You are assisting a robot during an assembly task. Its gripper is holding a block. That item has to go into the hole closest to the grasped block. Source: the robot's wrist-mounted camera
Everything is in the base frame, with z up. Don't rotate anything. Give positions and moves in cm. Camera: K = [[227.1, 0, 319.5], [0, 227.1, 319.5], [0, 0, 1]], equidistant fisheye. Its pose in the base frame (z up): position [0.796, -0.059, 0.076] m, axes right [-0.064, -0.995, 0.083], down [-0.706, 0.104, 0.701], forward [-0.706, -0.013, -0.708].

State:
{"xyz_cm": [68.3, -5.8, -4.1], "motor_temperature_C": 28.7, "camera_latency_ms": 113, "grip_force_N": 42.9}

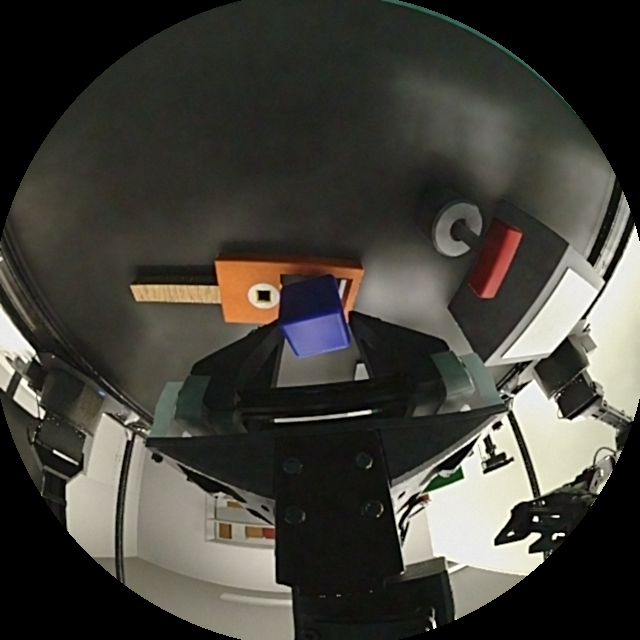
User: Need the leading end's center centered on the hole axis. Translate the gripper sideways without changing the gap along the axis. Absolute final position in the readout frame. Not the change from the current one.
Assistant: [67.7, -5.8, -4.1]

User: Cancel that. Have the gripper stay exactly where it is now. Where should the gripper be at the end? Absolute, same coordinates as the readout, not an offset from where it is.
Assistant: [68.3, -5.8, -4.1]
